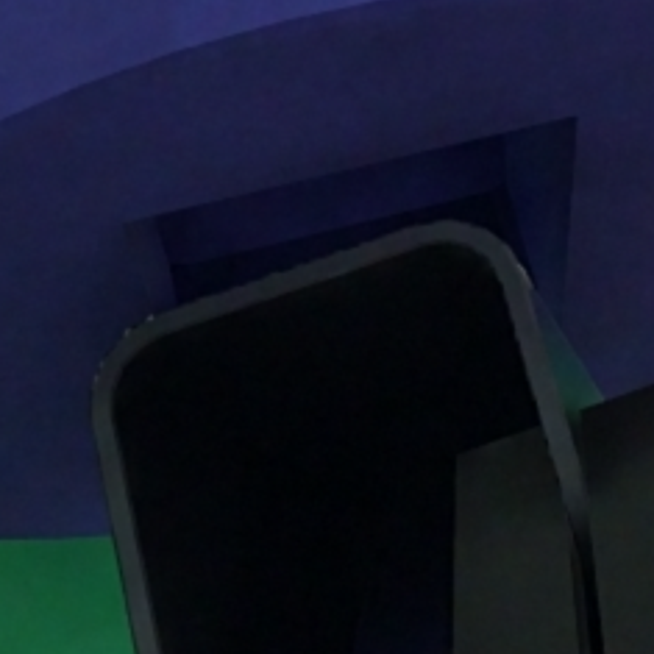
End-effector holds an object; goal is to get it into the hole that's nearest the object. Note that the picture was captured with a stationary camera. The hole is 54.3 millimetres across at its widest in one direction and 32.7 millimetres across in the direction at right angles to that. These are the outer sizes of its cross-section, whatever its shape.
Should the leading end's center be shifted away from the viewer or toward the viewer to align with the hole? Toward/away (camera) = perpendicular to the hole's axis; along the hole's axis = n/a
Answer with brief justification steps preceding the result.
Leading end at [383, 367], hole at [374, 308]
Gap along the axis ≈ 6.3 mm
Pushed straight in, it lands at [365, 296]
Its miss has a component of 14.4 px toward the viewer
Scale that way ≈ 4.57 px/mm
Offset = 14.4 / 4.57 = 3.2 mm
=> away

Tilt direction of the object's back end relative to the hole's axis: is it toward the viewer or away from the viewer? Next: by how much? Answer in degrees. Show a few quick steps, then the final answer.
If it were straight, the object would be seen about 70° from end-on
It's seen about 71° from end-on
Its back end leans 71 - 70 = 1° away from the viewer, so its leading end points toward the viewer
=> away, 1°

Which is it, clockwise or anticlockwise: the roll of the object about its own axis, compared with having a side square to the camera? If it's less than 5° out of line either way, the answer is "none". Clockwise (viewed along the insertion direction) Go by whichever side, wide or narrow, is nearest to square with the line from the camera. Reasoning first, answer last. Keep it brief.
Across its leading end, its midline runs from [225, 422] to [539, 313]
Square to the camera, that would run from [218, 414] to [542, 321]
So it's rolled about 10° anticlockwise
=> anticlockwise

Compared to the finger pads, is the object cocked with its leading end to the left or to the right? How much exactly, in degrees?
0°

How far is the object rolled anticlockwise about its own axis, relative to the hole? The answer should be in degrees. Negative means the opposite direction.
+12

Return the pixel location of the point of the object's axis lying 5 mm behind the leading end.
[398, 425]

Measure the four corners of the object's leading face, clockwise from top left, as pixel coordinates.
[102, 329], [469, 204], [592, 395], [317, 492]

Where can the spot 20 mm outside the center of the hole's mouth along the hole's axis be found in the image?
[433, 538]

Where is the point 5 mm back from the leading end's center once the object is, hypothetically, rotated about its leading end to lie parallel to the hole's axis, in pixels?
[397, 425]

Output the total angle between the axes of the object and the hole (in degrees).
1°
